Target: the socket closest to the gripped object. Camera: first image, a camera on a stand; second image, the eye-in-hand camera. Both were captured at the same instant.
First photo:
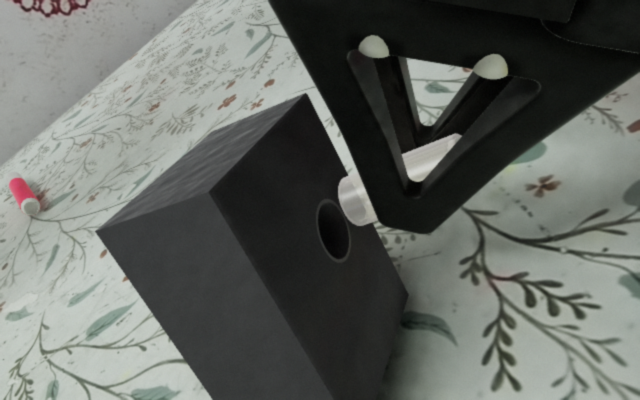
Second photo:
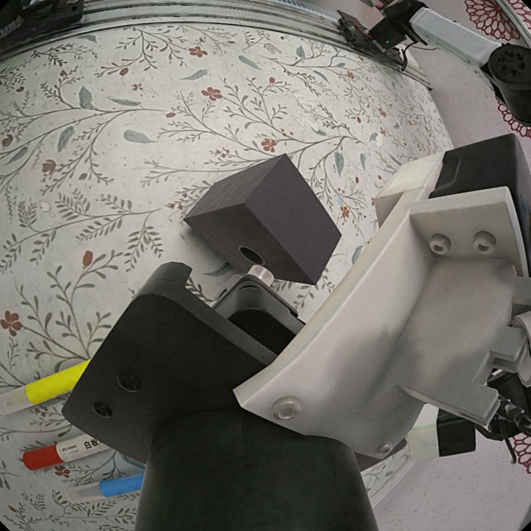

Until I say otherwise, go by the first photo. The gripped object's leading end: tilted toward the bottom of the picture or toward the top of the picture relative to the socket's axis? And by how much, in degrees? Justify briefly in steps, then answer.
Leading end at [353, 201]
20 mm back along its center line: [412, 179]
If it were straight, that would be at [415, 183]
The difference has a component of 4.4 px toward the top of the picture
At about 3.61 px/mm, that's 4.4 / 3.61 = 1.2 mm
Its back end leans asin(1.2 / 20) = 3° that way, so its leading end points toward the bottom of the picture
Answer: 3 deg down
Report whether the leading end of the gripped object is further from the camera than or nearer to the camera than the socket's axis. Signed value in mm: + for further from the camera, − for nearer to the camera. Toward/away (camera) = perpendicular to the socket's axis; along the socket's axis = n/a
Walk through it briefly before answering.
The first photo: leading end at [353, 201], socket at [334, 230]
The second photo: leading end at [263, 272], socket at [251, 255]
Let g be the gap along the axis, d the offset away from the first photo's camera, and s the offset downward in the first photo
s ≈ -6.5 mm
In the first photo it looks 7.7 mm out along the axis: 0.88 g + 0.48 d + 0.01 s = 7.7
In the second photo it looks 11.6 mm across the axis (right is positive): 0.59 d - 0.81 s = 11.6
Solving: g = 3.0 mm, d = 10.7 mm
Answer: 10.7
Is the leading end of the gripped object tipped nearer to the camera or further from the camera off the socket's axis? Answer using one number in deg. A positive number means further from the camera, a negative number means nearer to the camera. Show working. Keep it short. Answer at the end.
If it were straight, the gripped object would be seen about 64° from end-on
It's seen about 59° from end-on
Its back end leans 64 - 59 = 5° nearer to the camera, so its leading end points further from the camera
Answer: 5
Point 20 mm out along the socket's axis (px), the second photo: [232, 283]
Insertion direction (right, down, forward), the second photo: [0.52, -0.79, 0.33]
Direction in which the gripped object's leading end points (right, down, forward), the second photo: [0.49, -0.76, 0.43]
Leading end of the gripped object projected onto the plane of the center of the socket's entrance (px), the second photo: [265, 268]
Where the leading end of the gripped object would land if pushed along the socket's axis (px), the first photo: [344, 204]
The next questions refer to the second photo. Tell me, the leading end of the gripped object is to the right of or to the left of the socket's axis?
Right
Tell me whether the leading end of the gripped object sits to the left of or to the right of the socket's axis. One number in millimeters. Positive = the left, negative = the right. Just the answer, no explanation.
-11.4
